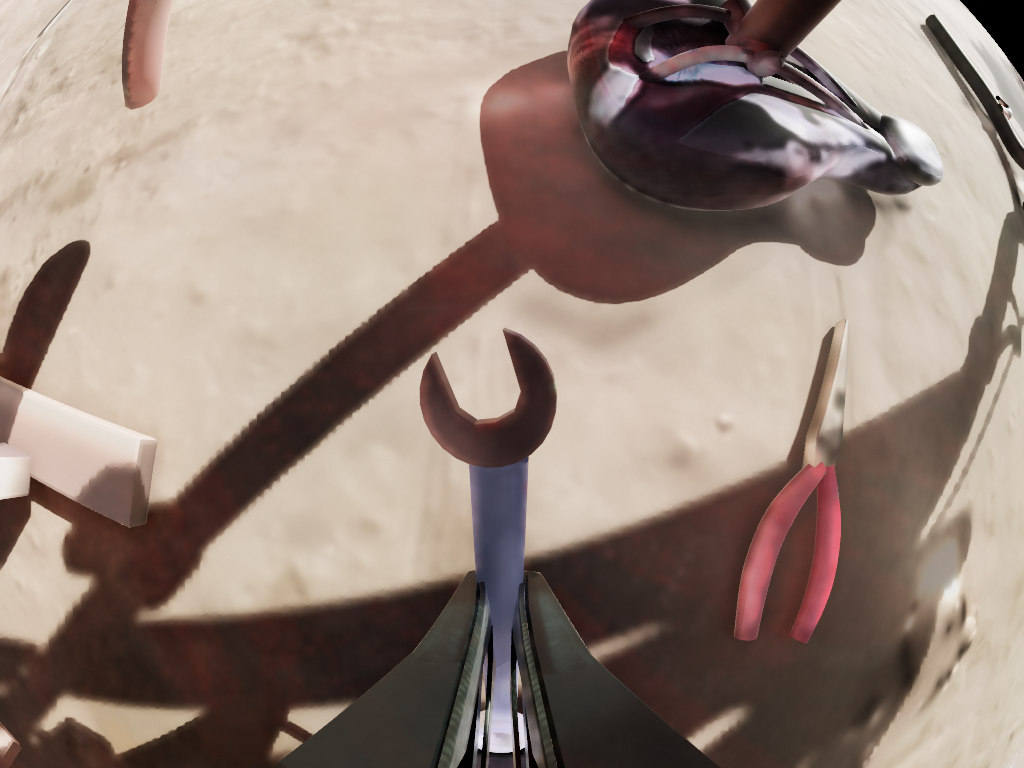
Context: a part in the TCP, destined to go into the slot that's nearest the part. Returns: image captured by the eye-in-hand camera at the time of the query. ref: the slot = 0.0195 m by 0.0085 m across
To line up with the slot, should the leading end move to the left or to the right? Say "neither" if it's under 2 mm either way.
neither

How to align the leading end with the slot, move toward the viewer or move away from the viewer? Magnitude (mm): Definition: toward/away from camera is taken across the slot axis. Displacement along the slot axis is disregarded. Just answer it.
1.8 mm away

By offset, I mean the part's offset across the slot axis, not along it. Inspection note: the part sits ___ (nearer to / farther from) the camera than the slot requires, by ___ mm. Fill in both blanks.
Nearer to, 1.8 mm

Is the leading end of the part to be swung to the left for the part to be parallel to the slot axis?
Yes

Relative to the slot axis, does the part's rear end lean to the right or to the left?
Left

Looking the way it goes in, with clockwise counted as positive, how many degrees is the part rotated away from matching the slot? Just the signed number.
+3
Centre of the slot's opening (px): (499, 743)
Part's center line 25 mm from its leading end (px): (499, 706)
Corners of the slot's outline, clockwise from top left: (468, 731), (528, 732), (530, 754), (467, 753)
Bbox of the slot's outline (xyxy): [467, 731, 530, 754]
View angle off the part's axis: 26 degrees
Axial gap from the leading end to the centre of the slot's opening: 3.4 mm
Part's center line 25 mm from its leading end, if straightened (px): (510, 707)
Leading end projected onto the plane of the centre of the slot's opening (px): (499, 748)
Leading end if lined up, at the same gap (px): (500, 739)
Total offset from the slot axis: 1.9 mm
